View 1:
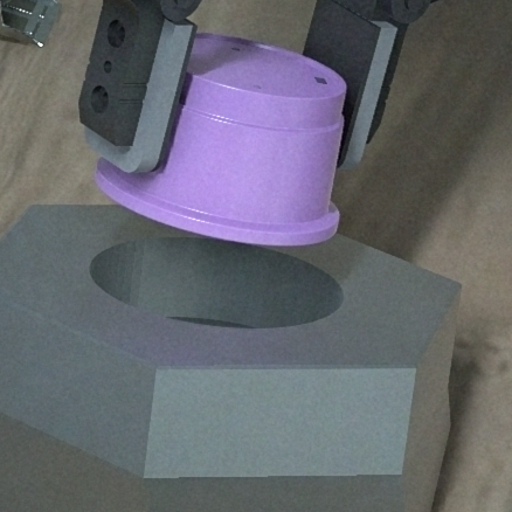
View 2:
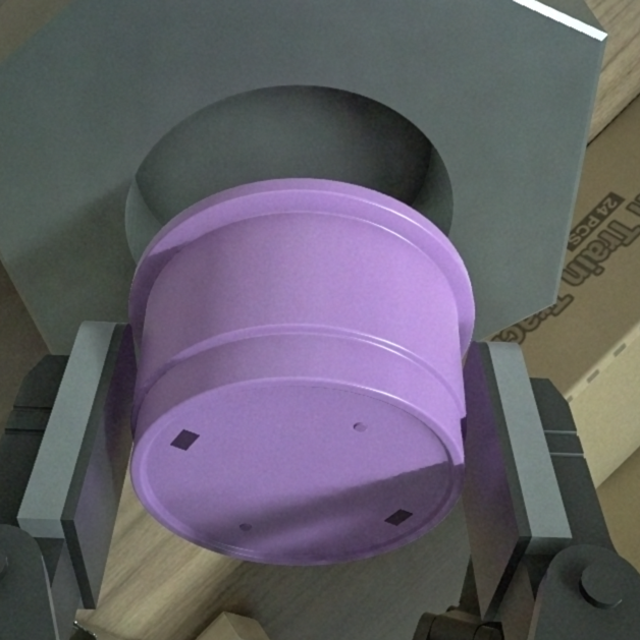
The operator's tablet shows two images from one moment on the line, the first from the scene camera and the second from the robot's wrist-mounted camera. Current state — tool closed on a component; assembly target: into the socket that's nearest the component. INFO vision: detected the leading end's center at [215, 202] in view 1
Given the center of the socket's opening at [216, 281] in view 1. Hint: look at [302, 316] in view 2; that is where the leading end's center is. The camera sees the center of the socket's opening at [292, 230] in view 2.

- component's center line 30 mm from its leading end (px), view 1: [243, 80]
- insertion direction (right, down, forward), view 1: [-0.12, 0.93, 0.34]
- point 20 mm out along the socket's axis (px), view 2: [301, 308]
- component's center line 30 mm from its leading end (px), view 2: [298, 462]
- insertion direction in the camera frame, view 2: [-0.11, -0.74, 0.67]
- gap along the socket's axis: 18.7 mm
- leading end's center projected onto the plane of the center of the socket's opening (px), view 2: [294, 244]
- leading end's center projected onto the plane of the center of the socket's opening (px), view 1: [206, 277]

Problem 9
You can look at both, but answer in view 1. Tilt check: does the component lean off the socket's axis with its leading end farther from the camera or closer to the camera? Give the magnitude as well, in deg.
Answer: closer, 3°

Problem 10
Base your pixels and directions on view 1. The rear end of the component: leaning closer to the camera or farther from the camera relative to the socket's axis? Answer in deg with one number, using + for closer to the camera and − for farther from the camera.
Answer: -3

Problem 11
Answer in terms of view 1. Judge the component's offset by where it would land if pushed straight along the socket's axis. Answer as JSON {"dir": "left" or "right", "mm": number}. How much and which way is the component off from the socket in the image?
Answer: {"dir": "left", "mm": 2.5}

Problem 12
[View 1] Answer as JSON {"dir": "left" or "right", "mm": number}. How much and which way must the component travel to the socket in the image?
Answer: {"dir": "right", "mm": 2.5}

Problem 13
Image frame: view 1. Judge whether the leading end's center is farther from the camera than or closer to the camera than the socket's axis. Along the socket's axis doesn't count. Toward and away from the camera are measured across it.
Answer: farther

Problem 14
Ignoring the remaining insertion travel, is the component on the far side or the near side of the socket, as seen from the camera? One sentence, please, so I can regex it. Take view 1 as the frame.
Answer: It is on the far side.

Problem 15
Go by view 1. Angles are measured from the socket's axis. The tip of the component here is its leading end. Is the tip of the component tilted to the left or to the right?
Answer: The tip is tilted to the left.

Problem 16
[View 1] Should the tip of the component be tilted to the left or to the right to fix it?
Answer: The tip should be tilted to the right.
